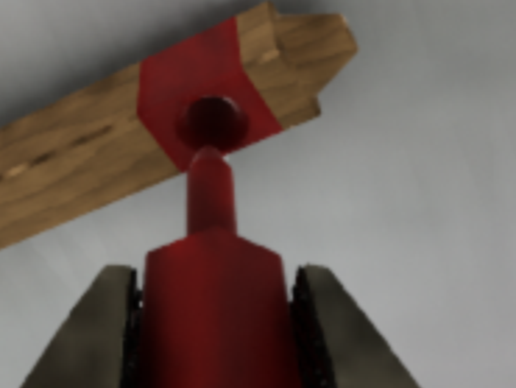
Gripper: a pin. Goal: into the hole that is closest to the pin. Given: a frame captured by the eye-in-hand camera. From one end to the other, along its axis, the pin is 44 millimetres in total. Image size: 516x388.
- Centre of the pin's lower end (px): (208, 152)
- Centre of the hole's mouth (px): (211, 124)
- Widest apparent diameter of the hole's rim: 68 px
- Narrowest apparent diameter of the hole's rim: 52 px
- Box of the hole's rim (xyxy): [177, 98, 245, 150]
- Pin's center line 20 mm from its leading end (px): (212, 261)
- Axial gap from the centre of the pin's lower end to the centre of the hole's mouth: 9.8 mm
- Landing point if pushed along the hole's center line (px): (206, 110)
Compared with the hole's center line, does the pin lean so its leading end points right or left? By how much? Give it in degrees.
1° right
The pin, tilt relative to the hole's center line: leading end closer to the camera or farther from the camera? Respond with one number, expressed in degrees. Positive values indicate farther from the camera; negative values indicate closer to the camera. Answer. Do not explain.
1
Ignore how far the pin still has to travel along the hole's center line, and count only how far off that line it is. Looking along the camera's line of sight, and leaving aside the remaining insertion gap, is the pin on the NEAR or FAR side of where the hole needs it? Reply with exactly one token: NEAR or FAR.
NEAR
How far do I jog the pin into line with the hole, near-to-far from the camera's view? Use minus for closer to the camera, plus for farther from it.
+3.2 mm
